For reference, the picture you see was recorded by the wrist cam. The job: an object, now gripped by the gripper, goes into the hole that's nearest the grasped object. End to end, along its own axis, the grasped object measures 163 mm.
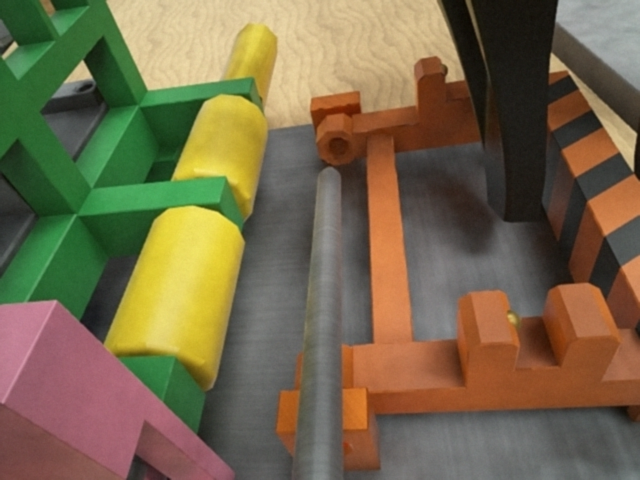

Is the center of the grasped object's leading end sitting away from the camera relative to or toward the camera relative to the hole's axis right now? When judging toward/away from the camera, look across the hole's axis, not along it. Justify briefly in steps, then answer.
Leading end at (329, 170), hole at (338, 148)
Gap along the axis ≈ 19.6 mm
Pushed straight in, it lands at (331, 129)
Its miss has a component of 18.8 px toward the camera
Scale that way ≈ 2.74 px/mm
Offset = 18.8 / 2.74 = 6.9 mm
=> Toward

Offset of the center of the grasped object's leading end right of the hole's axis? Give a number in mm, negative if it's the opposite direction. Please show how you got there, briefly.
Leading end at (329, 170), hole at (338, 148)
Gap along the axis ≈ 19.6 mm
Pushed straight in, it lands at (331, 129)
Its miss has a component of 7.0 px left
Scale that way ≈ 3.27 px/mm
Offset = 7.0 / 3.27 = 2.1 mm
=> -2.1

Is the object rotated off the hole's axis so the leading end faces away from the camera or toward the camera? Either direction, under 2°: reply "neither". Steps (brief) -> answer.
If it were straight, the object would be seen about 39° from end-on
It's seen about 24° from end-on
Its tail end leans 39 - 24 = 15° toward the camera, so its leading end points away from the camera
=> Away

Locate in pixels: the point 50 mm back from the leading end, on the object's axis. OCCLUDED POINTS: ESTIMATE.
(325, 285)

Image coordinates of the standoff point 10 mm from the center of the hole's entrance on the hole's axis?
(337, 168)

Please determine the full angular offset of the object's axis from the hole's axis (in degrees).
15°
